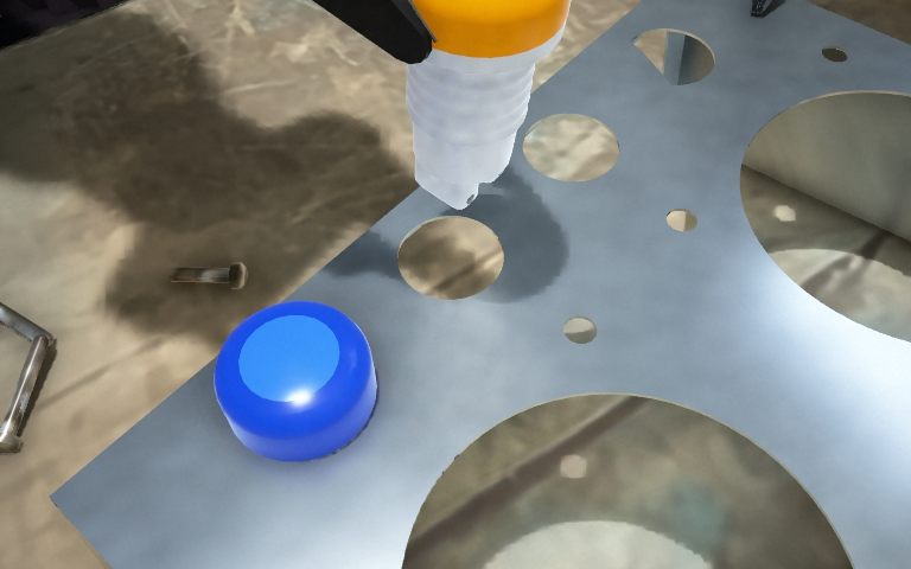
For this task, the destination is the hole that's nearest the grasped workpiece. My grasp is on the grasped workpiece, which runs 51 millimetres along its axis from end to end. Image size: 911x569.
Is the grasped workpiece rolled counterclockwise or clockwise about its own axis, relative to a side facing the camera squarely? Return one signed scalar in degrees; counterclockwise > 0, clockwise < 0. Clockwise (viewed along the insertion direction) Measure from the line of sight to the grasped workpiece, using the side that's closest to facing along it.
-34
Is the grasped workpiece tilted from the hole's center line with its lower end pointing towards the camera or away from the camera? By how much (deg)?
2° away
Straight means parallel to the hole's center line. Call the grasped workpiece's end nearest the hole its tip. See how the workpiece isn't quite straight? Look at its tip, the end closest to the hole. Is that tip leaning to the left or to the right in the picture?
Left
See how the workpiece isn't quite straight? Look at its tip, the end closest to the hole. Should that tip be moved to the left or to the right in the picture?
Right
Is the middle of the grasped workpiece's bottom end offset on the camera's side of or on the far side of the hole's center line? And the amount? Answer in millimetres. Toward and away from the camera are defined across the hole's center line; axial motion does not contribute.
3.8 mm to the far side
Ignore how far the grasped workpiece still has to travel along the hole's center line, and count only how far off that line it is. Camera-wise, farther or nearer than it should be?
Farther
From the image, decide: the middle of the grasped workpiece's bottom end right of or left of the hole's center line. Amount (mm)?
2.1 mm right
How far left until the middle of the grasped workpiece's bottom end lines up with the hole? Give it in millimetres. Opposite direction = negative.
2.1
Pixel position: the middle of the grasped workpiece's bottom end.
x=459, y=179
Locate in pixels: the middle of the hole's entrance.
x=450, y=256
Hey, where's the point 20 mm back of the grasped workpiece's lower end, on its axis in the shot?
x=467, y=100
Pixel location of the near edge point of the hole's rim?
x=451, y=300
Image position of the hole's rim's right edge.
x=504, y=254
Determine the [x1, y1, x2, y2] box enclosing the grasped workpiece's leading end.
[412, 144, 505, 217]
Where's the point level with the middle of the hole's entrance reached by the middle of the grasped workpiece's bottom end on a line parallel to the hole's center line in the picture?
x=460, y=241
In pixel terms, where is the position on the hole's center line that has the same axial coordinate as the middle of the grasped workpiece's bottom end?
x=448, y=194
